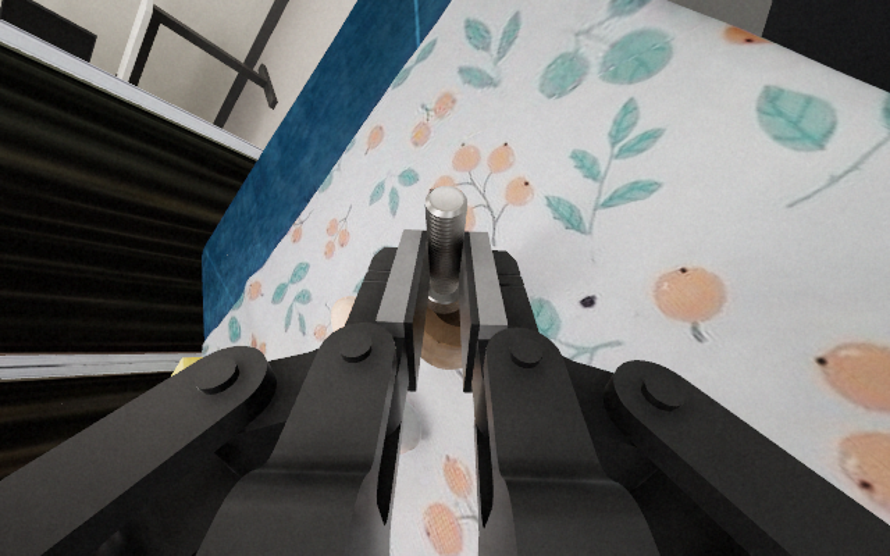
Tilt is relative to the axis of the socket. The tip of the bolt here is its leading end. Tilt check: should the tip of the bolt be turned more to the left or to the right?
left
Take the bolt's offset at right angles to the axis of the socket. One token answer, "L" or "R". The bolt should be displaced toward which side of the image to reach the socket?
R
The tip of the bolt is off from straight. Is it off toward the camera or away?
away
